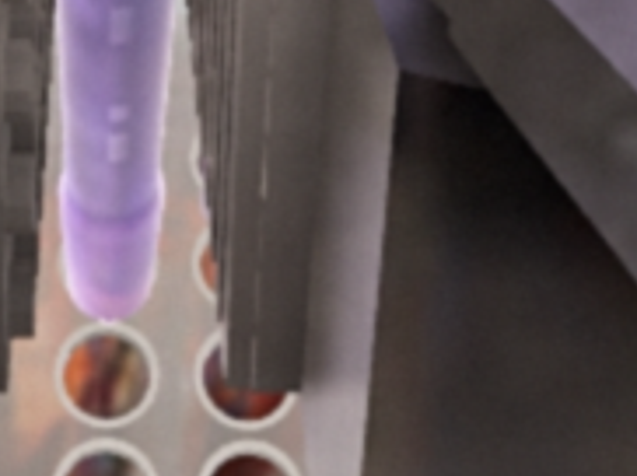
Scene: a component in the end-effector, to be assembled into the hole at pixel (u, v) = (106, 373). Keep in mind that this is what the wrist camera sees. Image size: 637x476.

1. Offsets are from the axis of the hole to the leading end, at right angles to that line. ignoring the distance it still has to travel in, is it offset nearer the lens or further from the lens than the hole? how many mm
further from the lens, 5 mm
